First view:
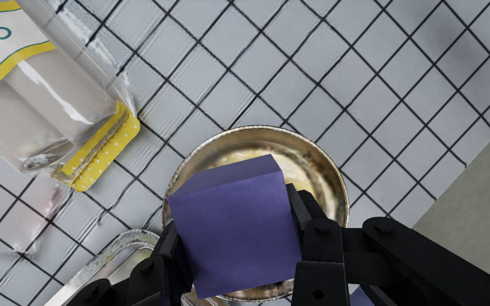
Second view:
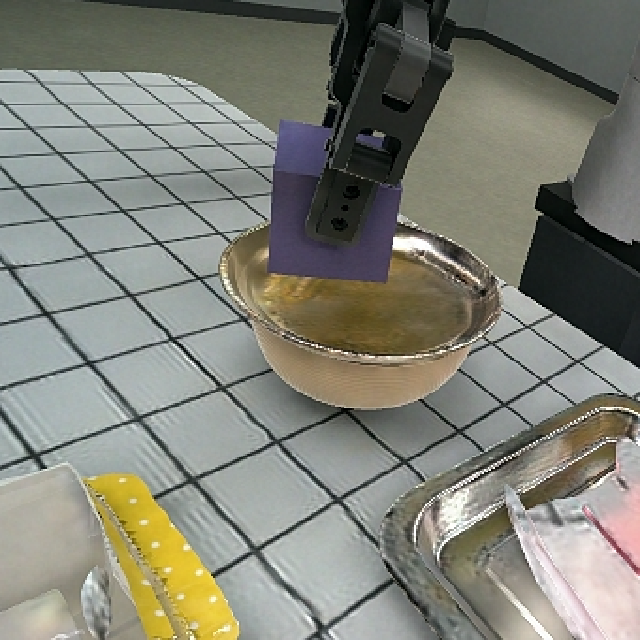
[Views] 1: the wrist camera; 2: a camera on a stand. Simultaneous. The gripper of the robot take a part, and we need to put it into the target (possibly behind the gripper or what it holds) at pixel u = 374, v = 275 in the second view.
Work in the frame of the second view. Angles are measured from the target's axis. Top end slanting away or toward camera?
toward
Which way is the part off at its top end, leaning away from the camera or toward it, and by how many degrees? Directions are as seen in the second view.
Toward the camera, 3°
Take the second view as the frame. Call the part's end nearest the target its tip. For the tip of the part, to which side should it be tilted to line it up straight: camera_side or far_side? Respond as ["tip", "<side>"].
["tip", "camera_side"]
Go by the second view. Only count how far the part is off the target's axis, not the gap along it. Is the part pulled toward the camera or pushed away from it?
pulled
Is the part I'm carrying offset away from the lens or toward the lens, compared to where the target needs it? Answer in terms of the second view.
It's offset toward the lens.
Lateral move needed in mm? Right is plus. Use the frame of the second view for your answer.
22.6 mm
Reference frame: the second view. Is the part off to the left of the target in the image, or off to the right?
It's off to the left.
